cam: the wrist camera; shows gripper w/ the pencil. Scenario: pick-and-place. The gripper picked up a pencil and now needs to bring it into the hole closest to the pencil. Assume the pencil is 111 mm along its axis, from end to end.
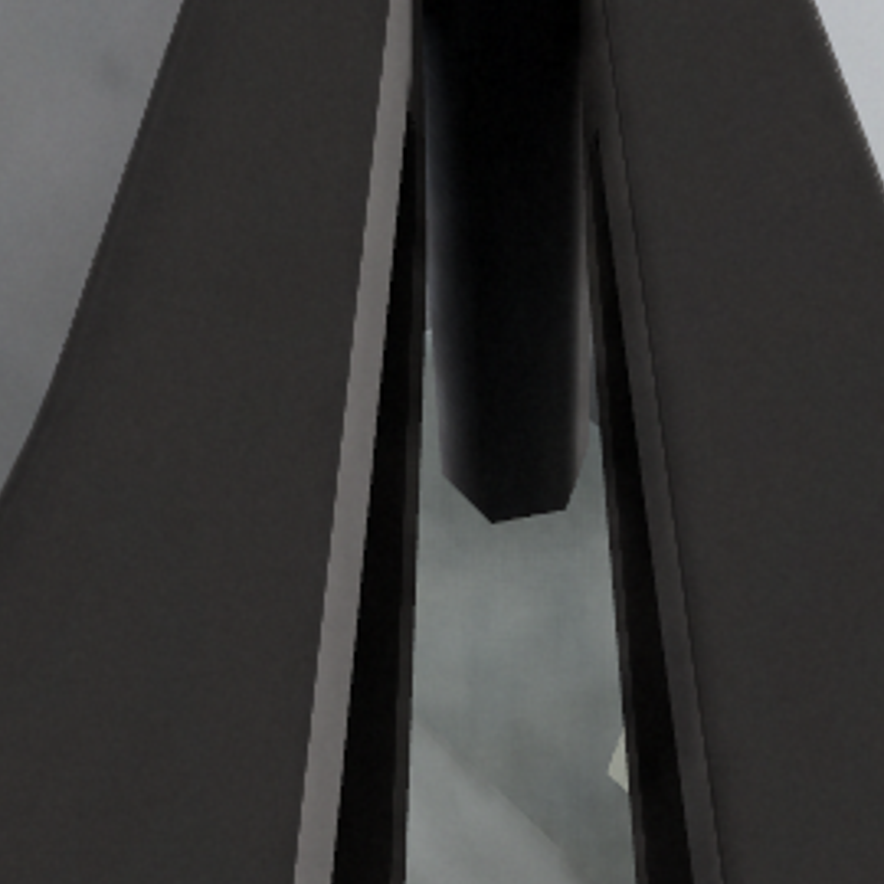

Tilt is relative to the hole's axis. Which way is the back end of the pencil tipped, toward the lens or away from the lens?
Toward the lens
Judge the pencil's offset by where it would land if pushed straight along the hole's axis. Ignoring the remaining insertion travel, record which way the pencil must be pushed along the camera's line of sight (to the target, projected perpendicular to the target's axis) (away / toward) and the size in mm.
Toward, 11.1 mm
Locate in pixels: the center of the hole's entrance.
(694, 755)
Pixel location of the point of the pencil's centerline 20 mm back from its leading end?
(509, 228)
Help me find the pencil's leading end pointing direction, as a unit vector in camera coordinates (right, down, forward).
[0.02, 0.67, 0.74]
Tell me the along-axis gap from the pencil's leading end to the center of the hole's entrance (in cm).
0.88
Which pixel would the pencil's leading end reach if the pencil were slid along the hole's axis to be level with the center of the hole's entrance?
(520, 579)
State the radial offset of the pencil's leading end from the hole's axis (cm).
1.41
